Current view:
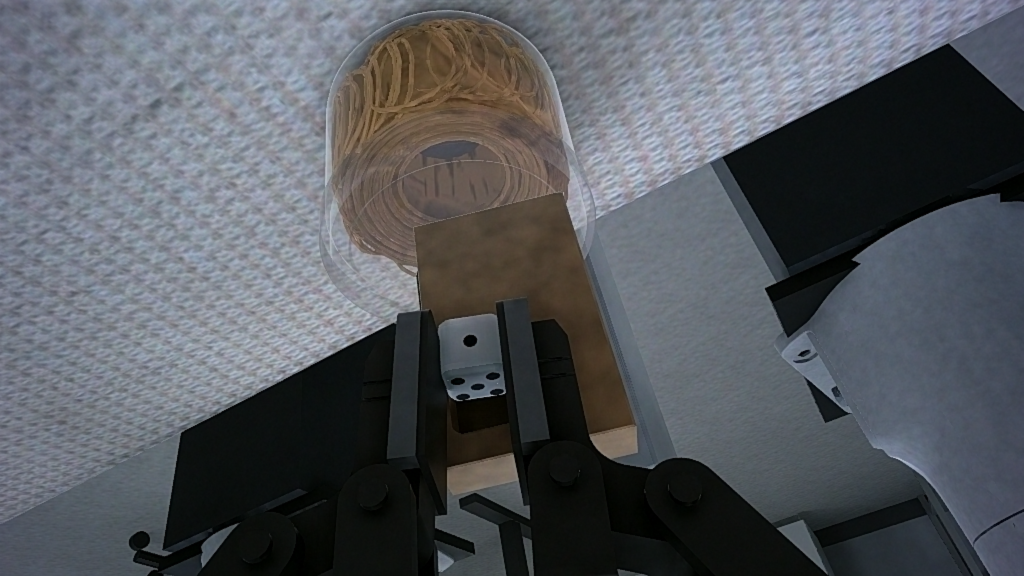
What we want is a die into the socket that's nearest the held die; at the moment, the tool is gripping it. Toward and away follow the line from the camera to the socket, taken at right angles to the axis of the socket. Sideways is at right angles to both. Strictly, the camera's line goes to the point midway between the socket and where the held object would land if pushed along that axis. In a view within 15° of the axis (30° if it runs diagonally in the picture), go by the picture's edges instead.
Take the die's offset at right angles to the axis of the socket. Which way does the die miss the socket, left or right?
right
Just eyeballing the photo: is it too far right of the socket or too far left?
It's too far right.
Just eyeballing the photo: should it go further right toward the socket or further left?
It should go further left.
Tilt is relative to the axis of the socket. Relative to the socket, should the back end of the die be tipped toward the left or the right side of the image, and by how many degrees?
Toward the left side, 3 degrees
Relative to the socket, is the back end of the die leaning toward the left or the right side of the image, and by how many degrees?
Toward the right side, 3 degrees
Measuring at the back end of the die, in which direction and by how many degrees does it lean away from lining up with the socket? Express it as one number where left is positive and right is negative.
-3°
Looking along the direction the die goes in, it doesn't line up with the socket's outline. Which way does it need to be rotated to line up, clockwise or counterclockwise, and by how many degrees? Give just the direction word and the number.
counterclockwise 3
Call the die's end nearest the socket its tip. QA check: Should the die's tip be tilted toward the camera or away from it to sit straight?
The tip should be tilted 4° toward the camera.
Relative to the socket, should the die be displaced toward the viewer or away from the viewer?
Toward the viewer
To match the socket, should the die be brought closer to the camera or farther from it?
Closer
